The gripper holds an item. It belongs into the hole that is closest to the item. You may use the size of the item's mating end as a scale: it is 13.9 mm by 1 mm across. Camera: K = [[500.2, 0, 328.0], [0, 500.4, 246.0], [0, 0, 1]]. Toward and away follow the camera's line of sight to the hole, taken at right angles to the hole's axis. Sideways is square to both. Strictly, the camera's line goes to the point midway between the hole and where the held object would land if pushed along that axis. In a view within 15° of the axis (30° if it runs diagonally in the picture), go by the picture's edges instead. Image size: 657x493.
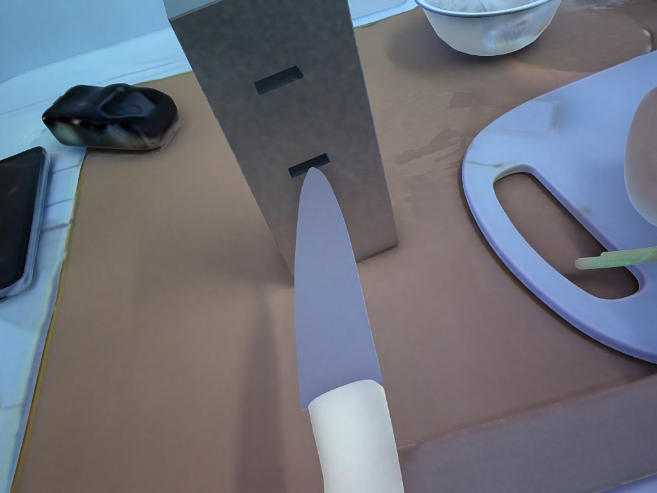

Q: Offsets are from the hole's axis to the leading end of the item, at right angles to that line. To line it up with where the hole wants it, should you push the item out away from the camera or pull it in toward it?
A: Push out
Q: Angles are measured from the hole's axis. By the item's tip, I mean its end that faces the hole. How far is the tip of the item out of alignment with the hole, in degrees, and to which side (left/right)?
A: 12 degrees, right
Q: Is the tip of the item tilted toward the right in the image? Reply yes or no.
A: yes
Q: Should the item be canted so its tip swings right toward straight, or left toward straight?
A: Left
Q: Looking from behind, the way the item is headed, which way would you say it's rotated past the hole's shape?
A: Counterclockwise.
